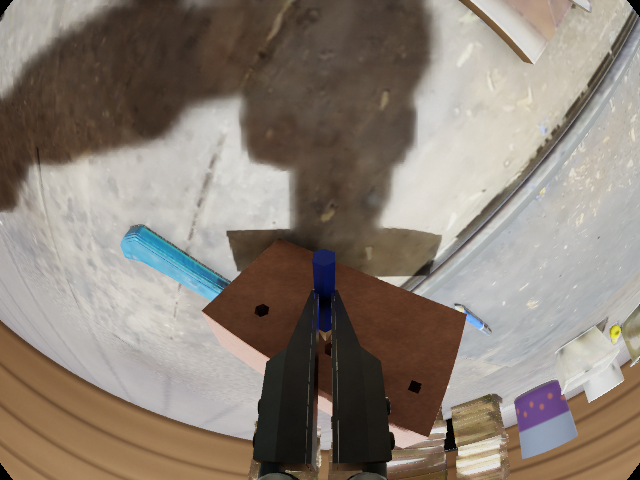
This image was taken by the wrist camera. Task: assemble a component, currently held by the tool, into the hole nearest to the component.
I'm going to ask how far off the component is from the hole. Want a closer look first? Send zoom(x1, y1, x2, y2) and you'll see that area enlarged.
zoom(290, 270, 390, 370)
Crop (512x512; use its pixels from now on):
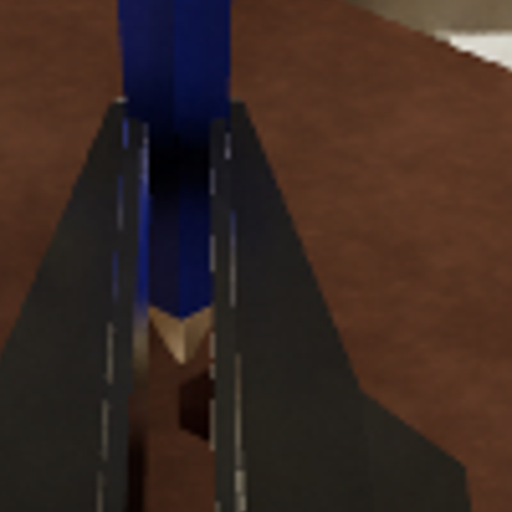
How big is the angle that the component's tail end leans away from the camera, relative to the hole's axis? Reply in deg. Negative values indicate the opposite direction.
1
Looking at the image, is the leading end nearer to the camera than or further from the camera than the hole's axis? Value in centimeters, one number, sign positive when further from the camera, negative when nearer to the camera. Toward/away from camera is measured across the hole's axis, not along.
-0.22
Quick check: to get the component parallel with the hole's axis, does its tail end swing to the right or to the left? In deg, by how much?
2 deg right
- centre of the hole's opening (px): x=218, y=405
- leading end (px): x=183, y=358
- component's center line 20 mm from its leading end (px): x=180, y=234
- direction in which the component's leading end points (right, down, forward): [0.03, 0.77, 0.64]
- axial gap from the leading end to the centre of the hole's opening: 1.38 cm
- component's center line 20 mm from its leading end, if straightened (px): x=187, y=237
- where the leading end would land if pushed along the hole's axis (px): x=181, y=423
